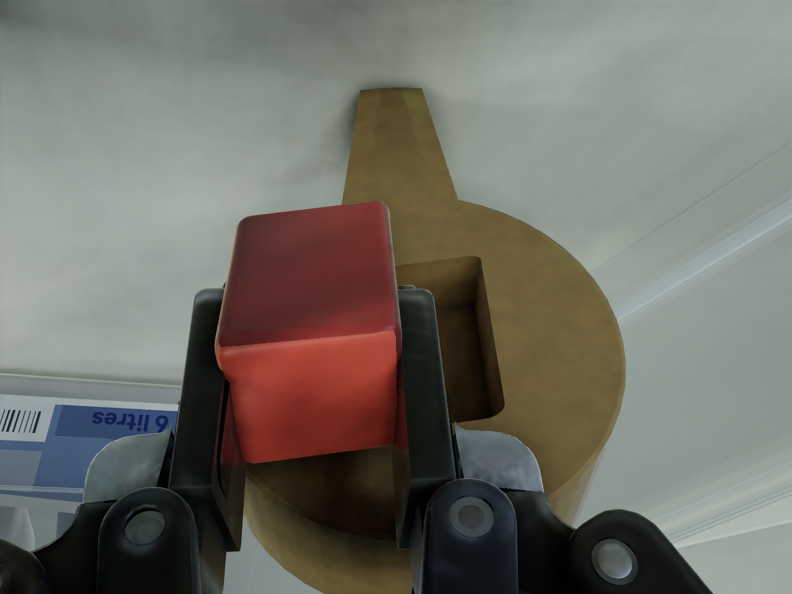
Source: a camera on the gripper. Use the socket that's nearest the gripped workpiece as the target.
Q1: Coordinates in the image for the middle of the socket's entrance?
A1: (411, 337)
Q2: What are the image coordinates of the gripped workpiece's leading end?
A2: (323, 384)
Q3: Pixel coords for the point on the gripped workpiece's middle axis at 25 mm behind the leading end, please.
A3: (311, 276)
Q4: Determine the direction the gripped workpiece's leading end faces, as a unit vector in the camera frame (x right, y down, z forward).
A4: [0.02, 0.78, 0.63]
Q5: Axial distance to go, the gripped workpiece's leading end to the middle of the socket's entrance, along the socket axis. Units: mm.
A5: 5.4 mm
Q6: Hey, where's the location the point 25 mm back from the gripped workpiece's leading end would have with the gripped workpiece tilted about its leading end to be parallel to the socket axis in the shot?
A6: (312, 297)
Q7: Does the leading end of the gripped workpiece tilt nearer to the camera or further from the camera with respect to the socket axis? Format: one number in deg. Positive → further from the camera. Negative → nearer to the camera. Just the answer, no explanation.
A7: -11
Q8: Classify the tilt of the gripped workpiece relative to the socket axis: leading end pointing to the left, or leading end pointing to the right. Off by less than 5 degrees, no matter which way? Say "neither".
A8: neither
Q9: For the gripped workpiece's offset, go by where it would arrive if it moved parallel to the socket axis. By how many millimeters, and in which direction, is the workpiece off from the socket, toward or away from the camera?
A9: 13.9 mm toward the camera
